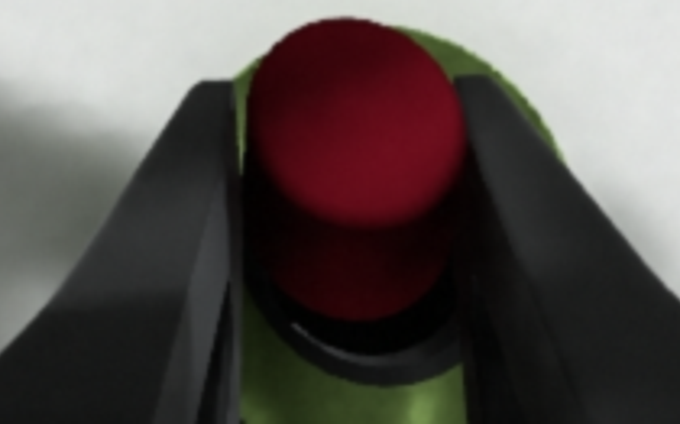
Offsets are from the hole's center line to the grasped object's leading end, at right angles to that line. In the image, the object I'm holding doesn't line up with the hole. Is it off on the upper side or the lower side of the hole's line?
upper
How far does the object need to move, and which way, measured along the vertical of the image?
1.9 mm toward the bottom
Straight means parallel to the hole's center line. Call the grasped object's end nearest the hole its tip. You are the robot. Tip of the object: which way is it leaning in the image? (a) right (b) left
b
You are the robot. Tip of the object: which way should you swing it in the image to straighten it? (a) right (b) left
a
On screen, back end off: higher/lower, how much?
Higher, 13.1°
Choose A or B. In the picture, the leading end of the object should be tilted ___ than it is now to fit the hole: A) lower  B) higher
B
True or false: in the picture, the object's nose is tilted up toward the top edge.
False
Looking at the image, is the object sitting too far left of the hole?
Yes
